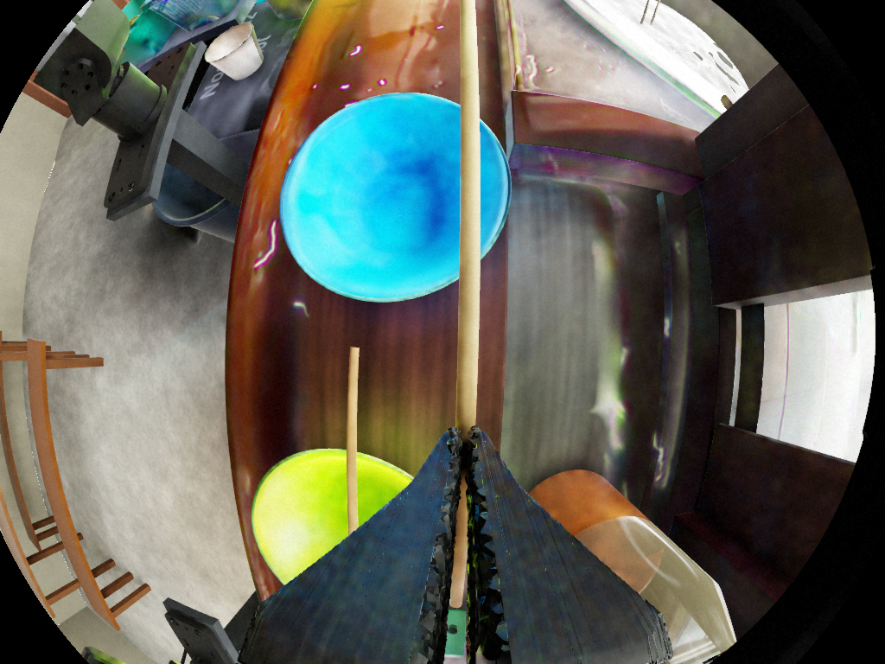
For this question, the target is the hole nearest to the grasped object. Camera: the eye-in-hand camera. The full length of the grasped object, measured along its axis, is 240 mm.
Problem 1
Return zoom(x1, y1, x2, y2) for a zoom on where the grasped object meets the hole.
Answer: zoom(400, 560, 500, 660)
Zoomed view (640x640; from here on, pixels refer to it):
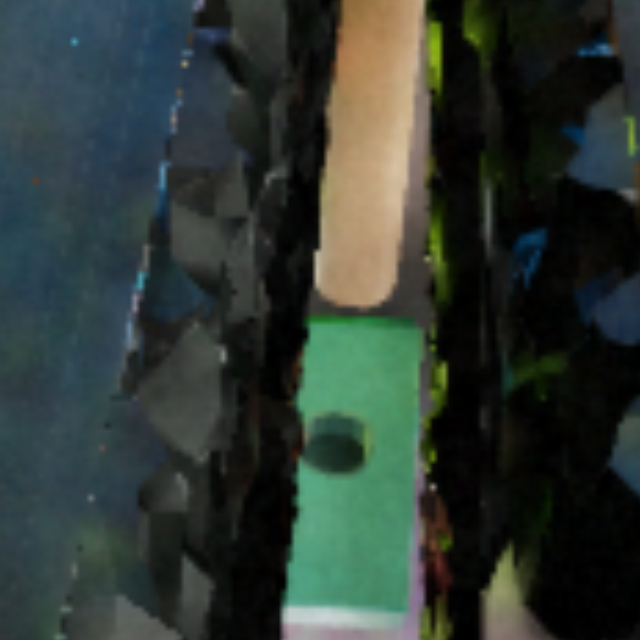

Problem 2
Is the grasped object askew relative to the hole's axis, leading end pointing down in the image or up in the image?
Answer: Down

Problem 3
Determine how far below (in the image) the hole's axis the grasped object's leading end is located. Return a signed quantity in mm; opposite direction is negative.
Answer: 2.9
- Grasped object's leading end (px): [355, 273]
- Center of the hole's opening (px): [335, 443]
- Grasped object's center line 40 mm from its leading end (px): [372, 25]
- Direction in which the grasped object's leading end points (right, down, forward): [0.00, 0.95, 0.30]
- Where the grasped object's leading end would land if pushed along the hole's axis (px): [325, 466]
